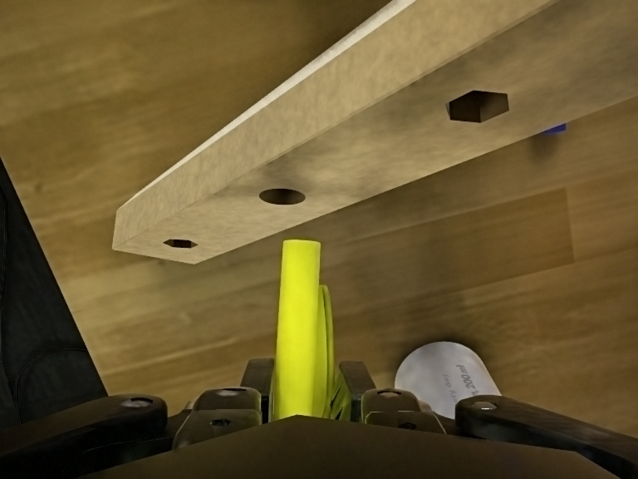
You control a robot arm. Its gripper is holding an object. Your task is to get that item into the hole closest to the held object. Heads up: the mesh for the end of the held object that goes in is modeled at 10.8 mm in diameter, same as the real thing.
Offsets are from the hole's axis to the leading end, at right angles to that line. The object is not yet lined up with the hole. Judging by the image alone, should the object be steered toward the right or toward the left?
Toward the left
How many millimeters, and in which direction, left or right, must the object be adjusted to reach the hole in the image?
6 mm, left
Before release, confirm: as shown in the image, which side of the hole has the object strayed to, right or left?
Right
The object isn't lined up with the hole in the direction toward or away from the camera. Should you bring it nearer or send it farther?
Farther
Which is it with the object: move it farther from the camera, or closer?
Move it farther from the camera, 4 mm.
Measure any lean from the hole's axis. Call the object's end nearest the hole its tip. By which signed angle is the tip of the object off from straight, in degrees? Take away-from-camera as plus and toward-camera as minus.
-10°
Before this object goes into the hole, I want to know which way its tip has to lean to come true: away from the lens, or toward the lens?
Away from the lens
